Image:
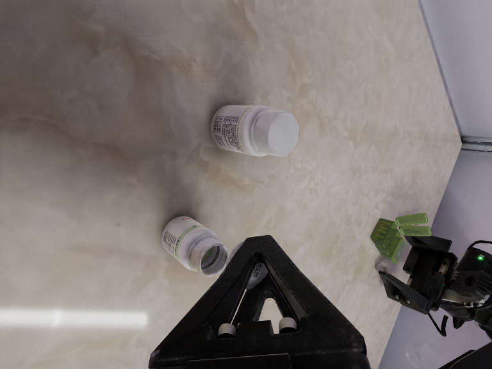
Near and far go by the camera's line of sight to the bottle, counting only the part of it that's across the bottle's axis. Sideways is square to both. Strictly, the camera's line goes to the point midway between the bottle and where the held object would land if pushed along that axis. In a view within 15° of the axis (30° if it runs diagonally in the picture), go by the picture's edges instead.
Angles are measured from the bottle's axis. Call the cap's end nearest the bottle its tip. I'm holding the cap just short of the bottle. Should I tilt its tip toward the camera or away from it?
Away from the camera.
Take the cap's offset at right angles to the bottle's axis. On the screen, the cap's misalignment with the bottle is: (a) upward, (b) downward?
(a) upward
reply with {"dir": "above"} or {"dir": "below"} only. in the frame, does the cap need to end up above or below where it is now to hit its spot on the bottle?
{"dir": "below"}
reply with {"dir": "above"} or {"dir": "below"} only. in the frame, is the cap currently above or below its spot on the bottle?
{"dir": "above"}
